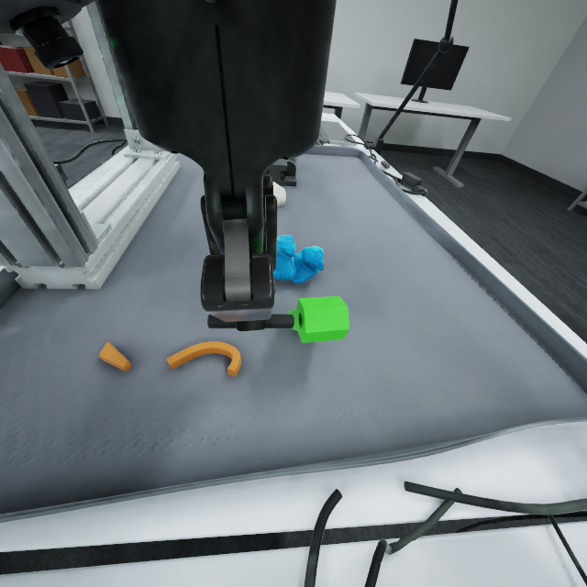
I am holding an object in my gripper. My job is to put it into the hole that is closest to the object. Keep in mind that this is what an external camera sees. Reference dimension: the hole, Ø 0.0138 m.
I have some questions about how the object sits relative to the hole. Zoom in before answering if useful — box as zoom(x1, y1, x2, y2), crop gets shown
zoom(250, 260, 350, 360)
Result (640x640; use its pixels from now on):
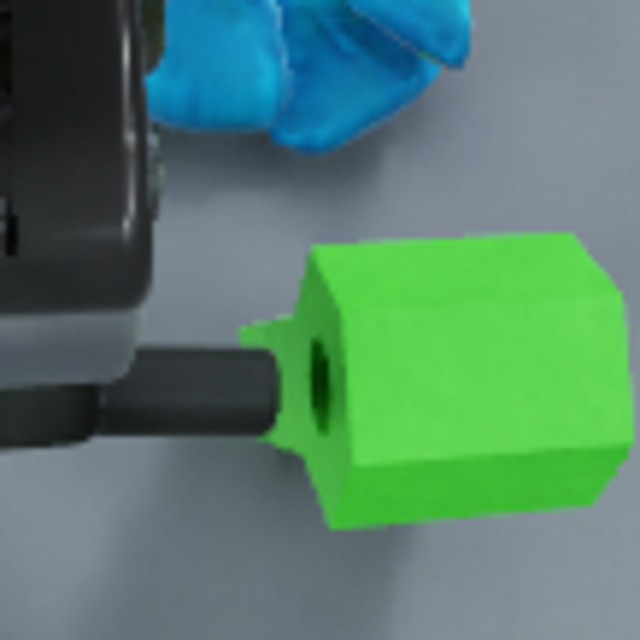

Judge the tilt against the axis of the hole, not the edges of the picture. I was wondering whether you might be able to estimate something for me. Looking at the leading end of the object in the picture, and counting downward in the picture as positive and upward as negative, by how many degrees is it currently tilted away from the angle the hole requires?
+4°

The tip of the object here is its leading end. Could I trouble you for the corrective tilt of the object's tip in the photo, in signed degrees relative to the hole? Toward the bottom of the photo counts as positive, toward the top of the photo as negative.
-4°

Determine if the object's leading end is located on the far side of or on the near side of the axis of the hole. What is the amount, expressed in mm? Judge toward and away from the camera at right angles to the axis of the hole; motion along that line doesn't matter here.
Hard to tell from this view: probably between 15 mm to the near side and 2 mm to the far side. A closer look or another angle would help.

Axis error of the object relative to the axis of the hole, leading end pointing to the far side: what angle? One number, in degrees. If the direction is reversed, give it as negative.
1
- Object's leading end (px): (274, 391)
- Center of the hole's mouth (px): (319, 386)
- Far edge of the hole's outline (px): (309, 387)
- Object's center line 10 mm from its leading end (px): (199, 390)
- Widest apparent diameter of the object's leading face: 88 px
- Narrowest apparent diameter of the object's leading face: 18 px
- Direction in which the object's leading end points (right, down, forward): [0.98, 0.03, 0.20]

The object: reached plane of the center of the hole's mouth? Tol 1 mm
No
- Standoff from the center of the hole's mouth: 7 mm
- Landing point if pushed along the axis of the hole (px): (326, 387)
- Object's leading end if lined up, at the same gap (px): (269, 390)
